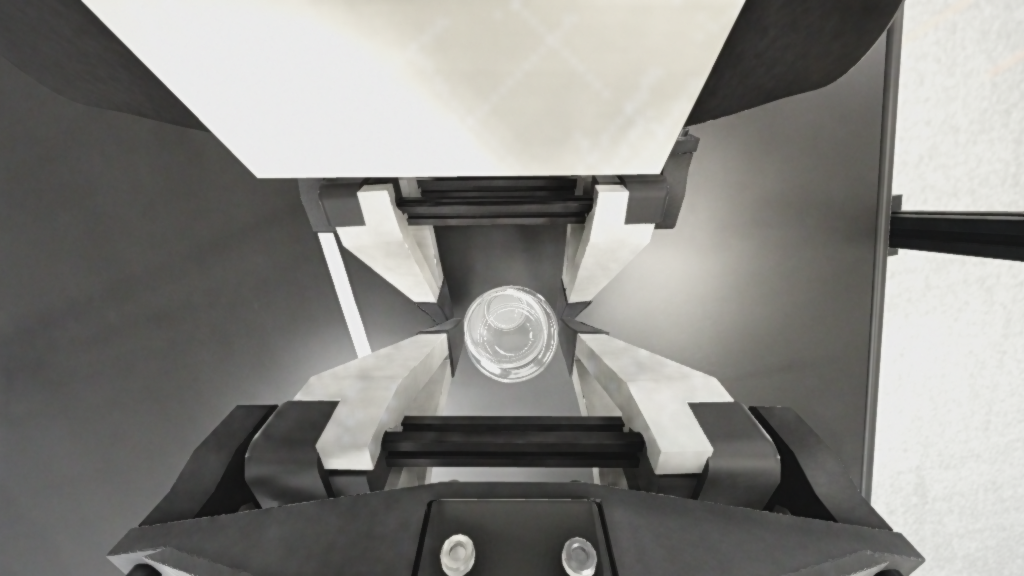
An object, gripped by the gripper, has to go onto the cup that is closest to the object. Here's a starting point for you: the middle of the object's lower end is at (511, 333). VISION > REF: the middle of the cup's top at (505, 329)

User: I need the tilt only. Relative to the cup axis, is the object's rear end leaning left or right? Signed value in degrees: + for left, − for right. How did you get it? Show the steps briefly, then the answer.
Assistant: Leading end at (511, 333)
10 mm back along its center line: (511, 336)
If it were straight, that would be at (511, 341)
The difference has a component of 0.2 px left
At about 2.13 px/mm, that's 0.2 / 2.13 = 0.1 mm
Its rear end leans asin(0.1 / 10) = 1° that way, so its leading end points right
Answer: 1
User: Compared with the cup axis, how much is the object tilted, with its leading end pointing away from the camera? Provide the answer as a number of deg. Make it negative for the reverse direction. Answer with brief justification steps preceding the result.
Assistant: If it were straight, the object would be seen about 21° from end-on
It's seen about 8° from end-on
Its rear end leans 21 - 8 = 13° toward the camera, so its leading end points away from the camera
Answer: 13
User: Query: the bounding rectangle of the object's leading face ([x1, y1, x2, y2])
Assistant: [464, 285, 558, 381]
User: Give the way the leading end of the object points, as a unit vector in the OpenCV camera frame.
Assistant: [0.00, -0.01, 1.00]
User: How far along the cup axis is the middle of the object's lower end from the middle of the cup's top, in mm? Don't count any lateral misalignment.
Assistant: 5.7 mm
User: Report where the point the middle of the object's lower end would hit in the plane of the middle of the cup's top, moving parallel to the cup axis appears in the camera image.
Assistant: (511, 329)
